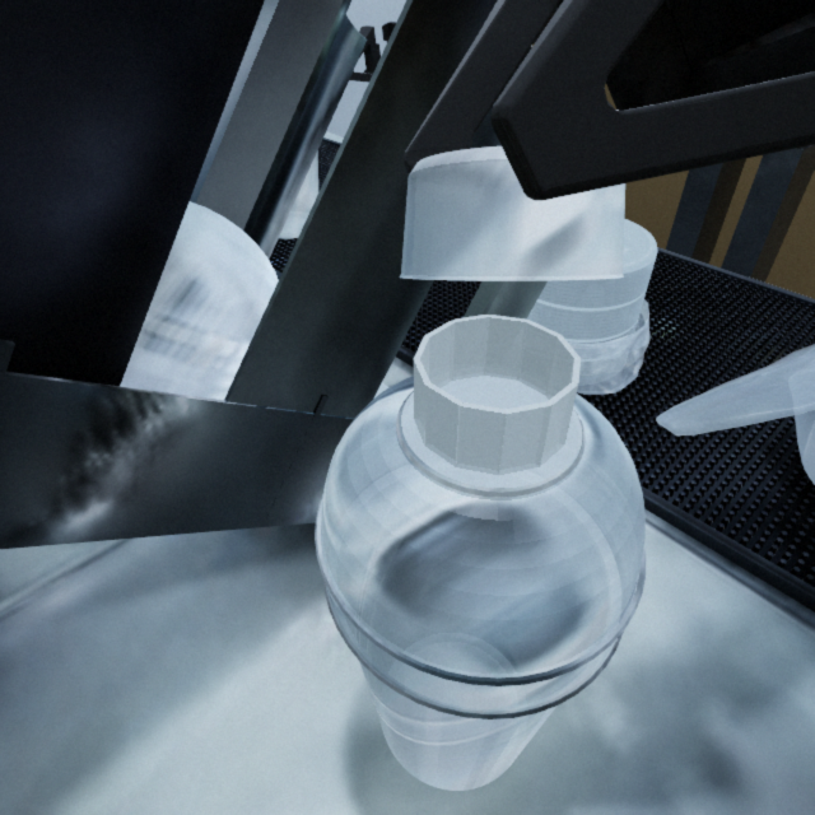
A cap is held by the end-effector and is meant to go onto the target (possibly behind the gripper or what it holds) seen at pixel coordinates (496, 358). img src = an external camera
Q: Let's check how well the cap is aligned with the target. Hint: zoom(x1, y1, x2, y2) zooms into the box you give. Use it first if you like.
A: zoom(340, 90, 740, 490)
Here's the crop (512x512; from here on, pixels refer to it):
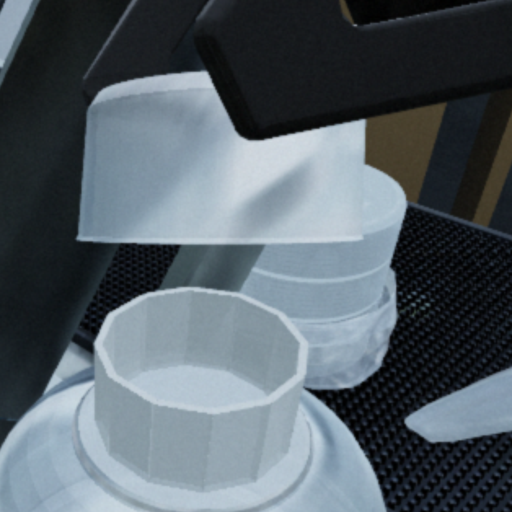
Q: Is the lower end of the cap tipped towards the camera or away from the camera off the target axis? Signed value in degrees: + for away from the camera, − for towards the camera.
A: -26
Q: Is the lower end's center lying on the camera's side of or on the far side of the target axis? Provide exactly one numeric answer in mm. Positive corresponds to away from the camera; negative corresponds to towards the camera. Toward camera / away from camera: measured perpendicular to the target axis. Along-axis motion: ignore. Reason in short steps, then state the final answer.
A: Lower end at (214, 238), target at (200, 343)
Gap along the axis ≈ 20.0 mm
Pushed straight on, it lands at (203, 344)
Its miss has a component of 1.0 px towards the camera
Scale that way ≈ 3.44 px/mm
Offset = 1.0 / 3.44 = 0.3 mm
=> -0.3
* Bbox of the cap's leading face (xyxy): [76, 234, 362, 243]
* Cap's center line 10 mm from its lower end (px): (217, 169)
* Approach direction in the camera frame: [0.01, 0.76, 0.66]
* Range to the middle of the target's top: 12.8 cm
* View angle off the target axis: 54°
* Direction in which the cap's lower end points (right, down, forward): [0.01, 0.97, 0.25]
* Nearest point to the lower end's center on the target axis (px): (212, 237)
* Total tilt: 26°
